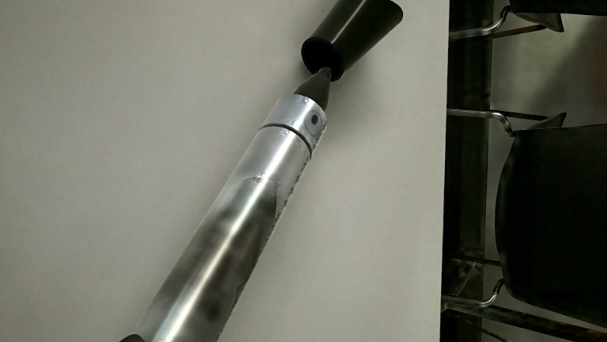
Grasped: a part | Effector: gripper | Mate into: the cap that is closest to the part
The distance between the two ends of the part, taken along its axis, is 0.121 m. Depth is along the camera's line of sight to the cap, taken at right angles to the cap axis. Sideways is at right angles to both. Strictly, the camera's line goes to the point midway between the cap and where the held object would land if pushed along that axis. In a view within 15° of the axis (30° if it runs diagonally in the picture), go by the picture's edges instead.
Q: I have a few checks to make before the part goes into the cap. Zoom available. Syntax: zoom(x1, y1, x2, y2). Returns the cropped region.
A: zoom(260, 20, 390, 150)
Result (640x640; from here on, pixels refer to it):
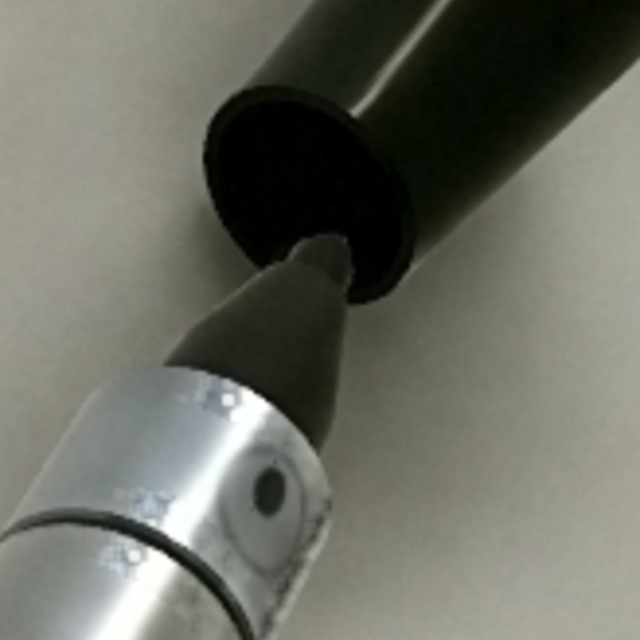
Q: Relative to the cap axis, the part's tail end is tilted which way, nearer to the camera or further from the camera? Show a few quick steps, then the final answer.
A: Leading end at (336, 239)
30 mm back along its center line: (160, 550)
If it were straight, that would be at (57, 525)
The difference has a component of 44.1 px nearer to the camera
At about 10.41 px/mm, that's 44.1 / 10.41 = 4.2 mm
Its tail end leans asin(4.2 / 30) = 8° that way, so its leading end points further from the camera
Final answer: nearer
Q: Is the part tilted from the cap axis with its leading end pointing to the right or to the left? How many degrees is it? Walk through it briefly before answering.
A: Leading end at (336, 239)
30 mm back along its center line: (160, 550)
If it were straight, that would be at (57, 525)
The difference has a component of 88.7 px to the right
At about 18.25 px/mm, that's 88.7 / 18.25 = 4.9 mm
Its tail end leans asin(4.9 / 30) = 9° that way, so its leading end points to the left
Final answer: 9° left
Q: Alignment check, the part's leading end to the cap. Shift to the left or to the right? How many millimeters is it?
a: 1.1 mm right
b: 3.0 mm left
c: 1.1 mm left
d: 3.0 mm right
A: b
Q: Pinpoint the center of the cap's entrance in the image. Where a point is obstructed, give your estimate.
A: (308, 198)
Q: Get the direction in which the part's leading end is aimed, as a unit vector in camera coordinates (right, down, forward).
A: [0.35, -0.69, 0.63]
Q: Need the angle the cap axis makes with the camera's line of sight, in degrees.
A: 47
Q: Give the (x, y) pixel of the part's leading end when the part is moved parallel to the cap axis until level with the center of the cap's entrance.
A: (347, 228)
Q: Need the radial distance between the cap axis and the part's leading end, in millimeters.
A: 3.1
